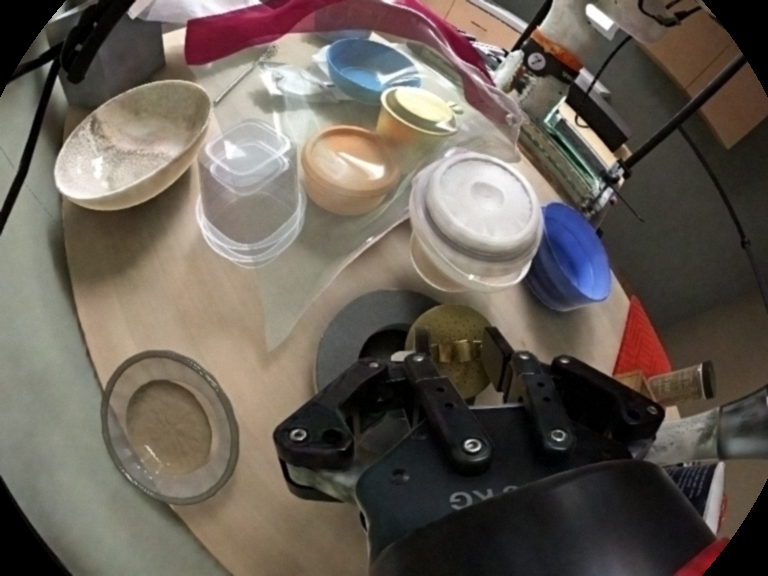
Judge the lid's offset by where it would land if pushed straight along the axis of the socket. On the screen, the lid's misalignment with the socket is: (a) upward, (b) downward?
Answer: (a) upward
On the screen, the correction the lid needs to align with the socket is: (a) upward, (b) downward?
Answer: (b) downward
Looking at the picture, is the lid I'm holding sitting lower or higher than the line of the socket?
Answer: higher
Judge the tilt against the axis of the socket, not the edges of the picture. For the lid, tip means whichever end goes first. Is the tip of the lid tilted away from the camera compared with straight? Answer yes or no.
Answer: yes
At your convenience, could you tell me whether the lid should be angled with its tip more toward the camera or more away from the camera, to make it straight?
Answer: Toward
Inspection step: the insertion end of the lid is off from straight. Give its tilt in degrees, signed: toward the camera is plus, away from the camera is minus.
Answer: -21°
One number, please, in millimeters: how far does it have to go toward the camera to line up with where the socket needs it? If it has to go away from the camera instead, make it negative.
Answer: +26.1 mm
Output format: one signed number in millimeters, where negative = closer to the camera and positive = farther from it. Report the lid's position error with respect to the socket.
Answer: 26.1
